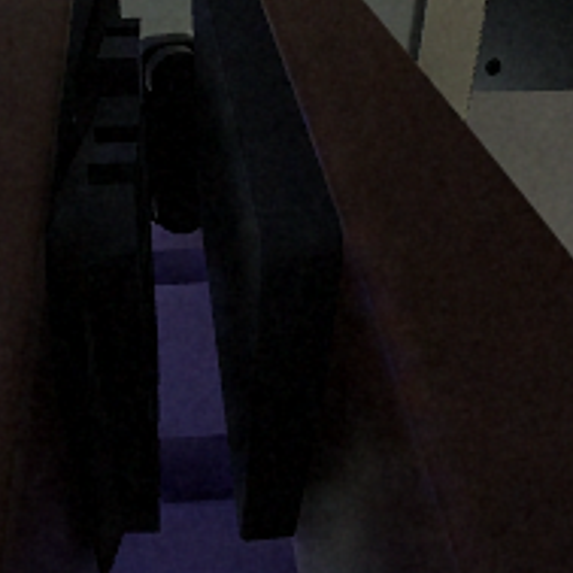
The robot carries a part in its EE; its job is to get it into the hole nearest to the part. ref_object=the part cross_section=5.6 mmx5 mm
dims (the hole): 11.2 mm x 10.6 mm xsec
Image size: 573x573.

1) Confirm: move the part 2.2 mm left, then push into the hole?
Not yet. That move goes the wrong way. Roll the part 11° clockwise, as seen from its tail end. Move the part 2.2 mm right. Then slide it straight in.
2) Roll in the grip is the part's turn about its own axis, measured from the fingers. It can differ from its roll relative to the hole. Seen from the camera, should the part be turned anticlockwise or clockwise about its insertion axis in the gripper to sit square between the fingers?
Clockwise
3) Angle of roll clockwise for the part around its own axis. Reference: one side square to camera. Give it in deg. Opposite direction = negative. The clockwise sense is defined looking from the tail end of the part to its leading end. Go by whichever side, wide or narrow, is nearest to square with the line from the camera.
-13
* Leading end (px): [178, 222]
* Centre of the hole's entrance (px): [205, 467]
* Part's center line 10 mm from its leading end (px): [174, 121]
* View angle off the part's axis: 60°
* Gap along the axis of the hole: 34.1 mm
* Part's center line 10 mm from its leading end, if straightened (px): [174, 120]
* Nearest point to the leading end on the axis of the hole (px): [203, 211]
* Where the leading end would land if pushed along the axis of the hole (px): [185, 479]
